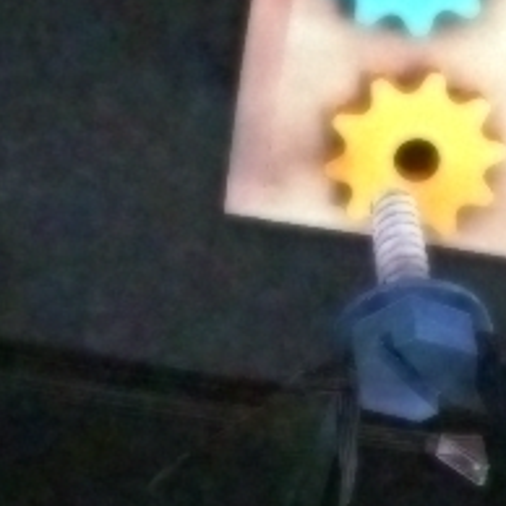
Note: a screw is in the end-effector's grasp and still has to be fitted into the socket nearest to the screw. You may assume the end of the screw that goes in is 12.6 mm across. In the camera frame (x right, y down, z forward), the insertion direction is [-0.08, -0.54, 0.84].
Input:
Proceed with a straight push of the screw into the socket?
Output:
No. Tilt the screw's tail end 14° closer to the camera, pivoting on its leading end. Move the screw 9.1 mm right and 1.4 mm closer to the camera. Then push it straight in.
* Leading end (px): [391, 203]
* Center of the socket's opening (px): [416, 160]
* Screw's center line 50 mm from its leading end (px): [410, 348]
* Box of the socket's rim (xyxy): [393, 139, 439, 182]
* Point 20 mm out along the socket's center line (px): [423, 186]
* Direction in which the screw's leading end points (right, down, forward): [-0.10, -0.72, 0.69]
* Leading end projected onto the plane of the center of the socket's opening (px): [386, 170]
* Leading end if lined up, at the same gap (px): [424, 192]
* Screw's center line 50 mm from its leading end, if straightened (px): [404, 305]
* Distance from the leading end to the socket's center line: 9.2 mm
